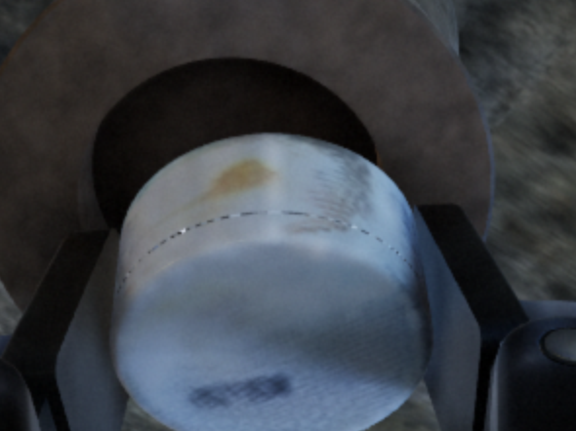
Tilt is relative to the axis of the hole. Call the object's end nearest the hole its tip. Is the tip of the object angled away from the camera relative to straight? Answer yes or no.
no
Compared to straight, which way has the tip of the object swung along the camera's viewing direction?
Toward the camera
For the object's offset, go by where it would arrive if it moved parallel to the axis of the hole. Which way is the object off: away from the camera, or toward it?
away
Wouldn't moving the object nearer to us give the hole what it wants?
Yes
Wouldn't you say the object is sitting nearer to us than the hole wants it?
No
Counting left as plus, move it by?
5 mm
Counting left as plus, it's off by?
-5 mm
